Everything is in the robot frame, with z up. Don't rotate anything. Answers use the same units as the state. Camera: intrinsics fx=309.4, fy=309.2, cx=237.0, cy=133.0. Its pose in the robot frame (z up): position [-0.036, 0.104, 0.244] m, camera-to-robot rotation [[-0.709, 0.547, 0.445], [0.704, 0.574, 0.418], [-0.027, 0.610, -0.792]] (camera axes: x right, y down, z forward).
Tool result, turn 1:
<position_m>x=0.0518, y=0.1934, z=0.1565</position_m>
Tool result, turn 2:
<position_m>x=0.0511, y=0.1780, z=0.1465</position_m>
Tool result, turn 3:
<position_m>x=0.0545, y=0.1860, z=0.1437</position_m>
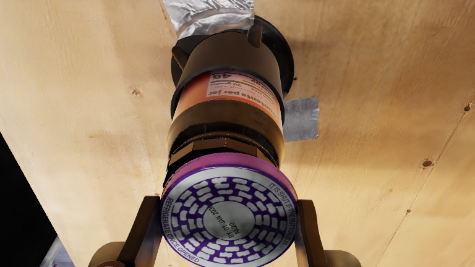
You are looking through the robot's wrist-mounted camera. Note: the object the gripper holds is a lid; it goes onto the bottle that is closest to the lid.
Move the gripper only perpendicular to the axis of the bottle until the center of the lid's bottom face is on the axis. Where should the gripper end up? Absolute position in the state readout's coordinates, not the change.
x=0.0582, y=0.1823, z=0.1437

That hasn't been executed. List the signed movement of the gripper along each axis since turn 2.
x=0.0034, y=0.0080, z=-0.0028
